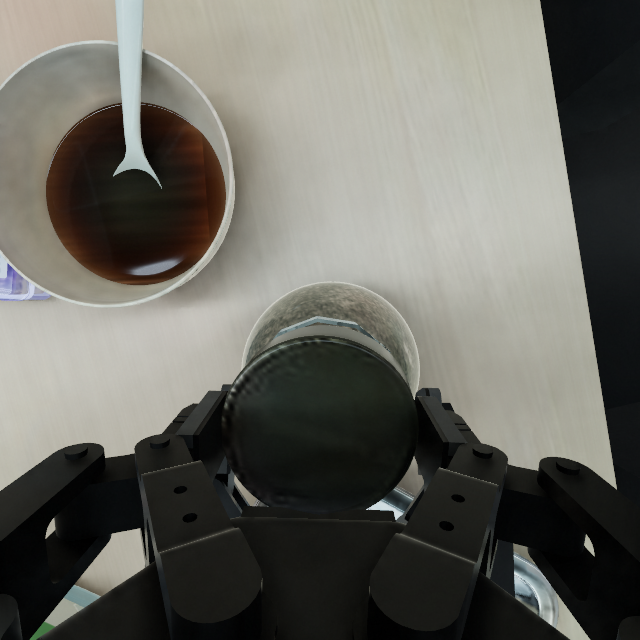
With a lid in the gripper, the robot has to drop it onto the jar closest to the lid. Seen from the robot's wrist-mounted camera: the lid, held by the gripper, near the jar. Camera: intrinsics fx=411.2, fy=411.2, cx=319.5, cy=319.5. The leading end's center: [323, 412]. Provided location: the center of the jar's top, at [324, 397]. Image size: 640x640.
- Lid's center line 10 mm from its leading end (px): [323, 423]
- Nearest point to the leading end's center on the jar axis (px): [324, 400]
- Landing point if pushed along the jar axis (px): [323, 408]
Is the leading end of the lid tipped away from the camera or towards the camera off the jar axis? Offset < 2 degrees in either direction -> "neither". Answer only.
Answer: Towards
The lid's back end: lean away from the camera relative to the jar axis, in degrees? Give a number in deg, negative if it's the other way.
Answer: +8
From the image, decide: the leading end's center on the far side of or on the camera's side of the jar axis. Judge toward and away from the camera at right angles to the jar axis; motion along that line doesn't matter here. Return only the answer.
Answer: Far side
